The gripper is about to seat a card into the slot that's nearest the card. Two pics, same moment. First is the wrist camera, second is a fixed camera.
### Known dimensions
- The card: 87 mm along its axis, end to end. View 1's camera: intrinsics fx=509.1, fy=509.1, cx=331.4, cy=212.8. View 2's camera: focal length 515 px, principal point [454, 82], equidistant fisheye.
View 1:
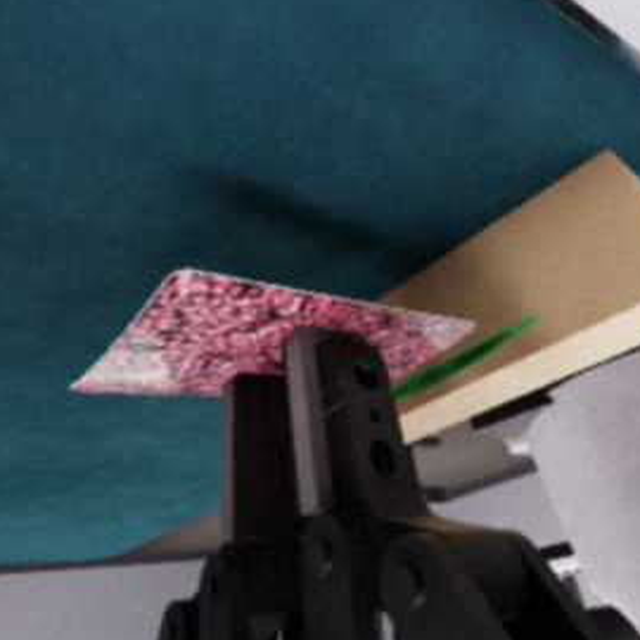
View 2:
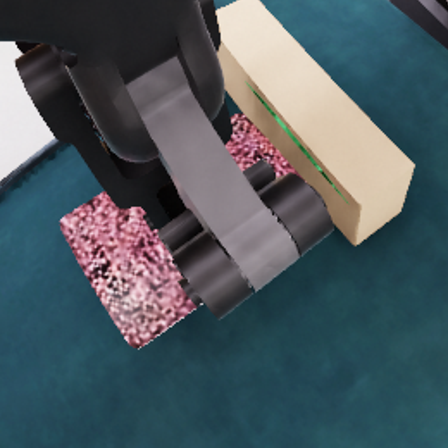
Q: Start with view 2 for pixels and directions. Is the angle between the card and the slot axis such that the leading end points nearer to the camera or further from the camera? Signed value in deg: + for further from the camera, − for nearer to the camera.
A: 6
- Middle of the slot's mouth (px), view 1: [437, 374]
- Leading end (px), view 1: [408, 368]
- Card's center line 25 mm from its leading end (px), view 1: [346, 363]
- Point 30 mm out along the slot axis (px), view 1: [367, 357]
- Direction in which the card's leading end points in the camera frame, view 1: [0.76, 0.24, 0.60]
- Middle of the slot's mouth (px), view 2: [291, 135]
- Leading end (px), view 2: [282, 156]
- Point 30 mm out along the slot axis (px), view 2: [227, 175]
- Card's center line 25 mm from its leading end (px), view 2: [230, 190]
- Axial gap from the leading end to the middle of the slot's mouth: 8 mm
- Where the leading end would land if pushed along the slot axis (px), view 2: [298, 146]
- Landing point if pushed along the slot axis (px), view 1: [424, 372]
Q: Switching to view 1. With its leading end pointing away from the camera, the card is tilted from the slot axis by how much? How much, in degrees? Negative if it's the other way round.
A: 0
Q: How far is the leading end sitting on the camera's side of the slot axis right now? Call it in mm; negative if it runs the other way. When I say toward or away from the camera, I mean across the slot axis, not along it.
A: -5
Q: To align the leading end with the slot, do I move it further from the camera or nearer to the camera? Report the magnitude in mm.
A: 5 mm nearer
